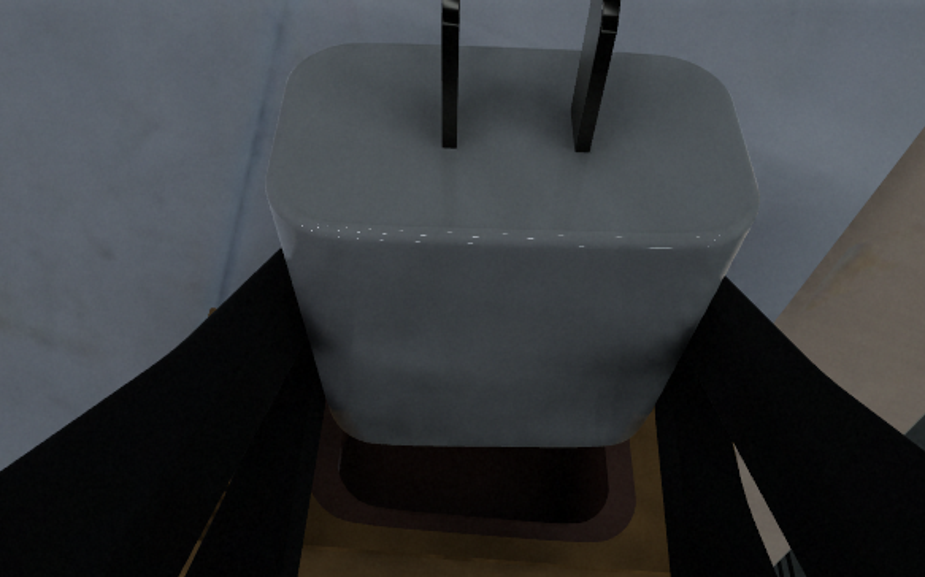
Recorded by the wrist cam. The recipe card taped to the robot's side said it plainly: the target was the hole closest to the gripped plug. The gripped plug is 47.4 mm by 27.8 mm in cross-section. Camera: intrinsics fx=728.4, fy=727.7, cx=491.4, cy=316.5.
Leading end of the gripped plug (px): x=489, y=368
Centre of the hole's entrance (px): x=478, y=438
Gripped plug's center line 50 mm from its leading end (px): x=516, y=118
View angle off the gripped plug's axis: 30°
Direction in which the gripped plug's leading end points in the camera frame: [-0.06, 0.55, 0.83]
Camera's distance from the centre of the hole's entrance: 13.8 cm
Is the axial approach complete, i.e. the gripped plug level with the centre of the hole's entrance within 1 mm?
No
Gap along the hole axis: 27 mm
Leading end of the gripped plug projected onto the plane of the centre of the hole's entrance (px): x=459, y=445
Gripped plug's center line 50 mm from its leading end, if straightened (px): x=591, y=112
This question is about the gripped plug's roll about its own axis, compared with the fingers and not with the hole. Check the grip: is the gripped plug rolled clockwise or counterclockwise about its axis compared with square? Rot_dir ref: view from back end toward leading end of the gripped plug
Counterclockwise
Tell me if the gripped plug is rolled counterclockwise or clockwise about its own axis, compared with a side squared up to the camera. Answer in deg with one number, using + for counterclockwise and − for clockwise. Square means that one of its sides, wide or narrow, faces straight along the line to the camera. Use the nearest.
6
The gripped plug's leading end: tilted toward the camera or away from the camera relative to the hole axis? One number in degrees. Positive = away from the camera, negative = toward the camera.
5
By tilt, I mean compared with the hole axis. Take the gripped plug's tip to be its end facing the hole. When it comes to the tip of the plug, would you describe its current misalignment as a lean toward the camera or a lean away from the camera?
Away
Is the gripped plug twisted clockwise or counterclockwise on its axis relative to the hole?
Counterclockwise
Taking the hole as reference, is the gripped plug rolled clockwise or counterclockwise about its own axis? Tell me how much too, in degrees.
Counterclockwise, 2°
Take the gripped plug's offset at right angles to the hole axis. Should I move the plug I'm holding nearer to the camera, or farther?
I should move it farther.
